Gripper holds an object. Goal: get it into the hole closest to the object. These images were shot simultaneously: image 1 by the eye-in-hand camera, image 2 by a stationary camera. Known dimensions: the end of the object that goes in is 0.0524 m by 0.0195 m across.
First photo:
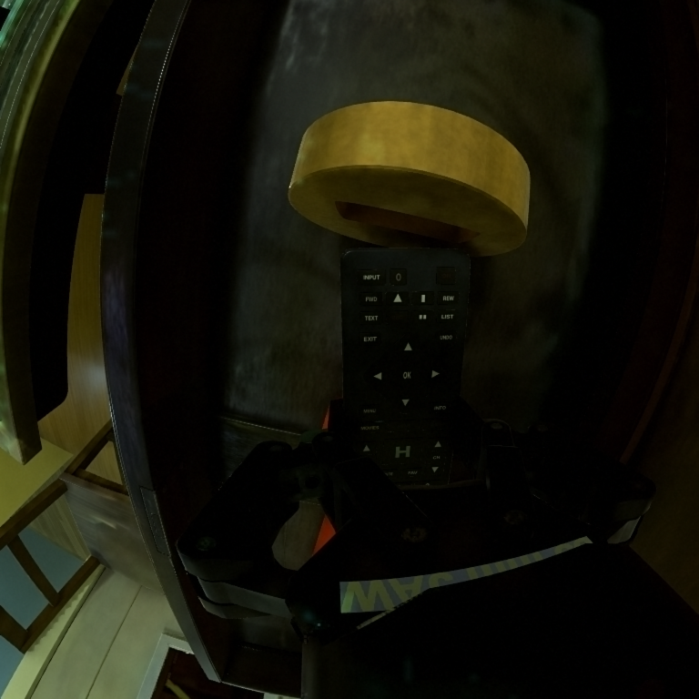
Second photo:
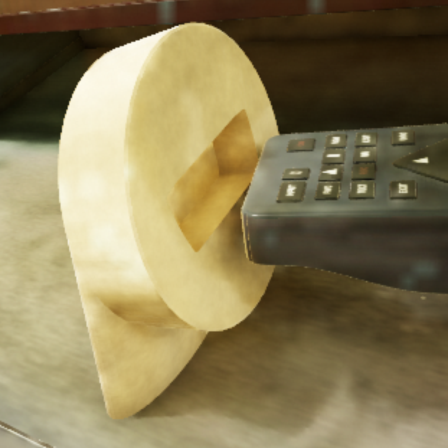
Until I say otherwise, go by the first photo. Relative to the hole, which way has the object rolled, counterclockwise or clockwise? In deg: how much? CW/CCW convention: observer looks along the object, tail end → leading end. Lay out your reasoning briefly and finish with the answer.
Across its leading end, its midline runs from (344, 247) to (459, 248)
Matched to the hole, that would run from (344, 247) to (460, 248)
So it's rolled about 2° clockwise
Answer: 2 degrees clockwise
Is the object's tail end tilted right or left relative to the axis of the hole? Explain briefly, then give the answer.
Leading end at (403, 247)
50 mm back along its center line: (402, 363)
If it were straight, that would be at (381, 366)
The difference has a component of 20.4 px right
At about 2.35 px/mm, that's 20.4 / 2.35 = 8.7 mm
Its tail end leans asin(8.7 / 50) = 10° that way, so its leading end points left
Answer: right
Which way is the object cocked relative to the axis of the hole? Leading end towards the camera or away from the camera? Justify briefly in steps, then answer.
If it were straight, the object would be seen about 76° from end-on
It's seen about 89° from end-on
Its tail end leans 89 - 76 = 13° away from the camera, so its leading end points towards the camera
Answer: towards
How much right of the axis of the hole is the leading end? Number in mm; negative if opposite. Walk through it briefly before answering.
Leading end at (403, 247), hole at (405, 223)
Gap along the axis ≈ 7.5 mm
Pushed straight in, it lands at (406, 230)
Its miss has a component of 2.3 px right
Scale that way ≈ 2.49 px/mm
Offset = 2.3 / 2.49 = 0.9 mm
Answer: 0.9
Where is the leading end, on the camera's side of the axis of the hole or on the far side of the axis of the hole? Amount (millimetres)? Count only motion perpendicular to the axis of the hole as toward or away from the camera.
9.2 mm to the far side
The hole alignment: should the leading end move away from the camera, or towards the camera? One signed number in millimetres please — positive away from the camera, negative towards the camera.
-9.2
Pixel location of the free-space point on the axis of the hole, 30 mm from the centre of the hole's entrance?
(392, 297)
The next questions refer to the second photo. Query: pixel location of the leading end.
(254, 198)
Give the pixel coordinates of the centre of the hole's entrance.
(219, 178)
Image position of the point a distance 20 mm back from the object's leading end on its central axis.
(331, 195)
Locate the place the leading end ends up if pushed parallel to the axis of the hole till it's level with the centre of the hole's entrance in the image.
(230, 200)
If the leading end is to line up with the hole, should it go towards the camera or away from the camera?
towards
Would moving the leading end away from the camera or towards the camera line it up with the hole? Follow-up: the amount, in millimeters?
6.0 mm towards
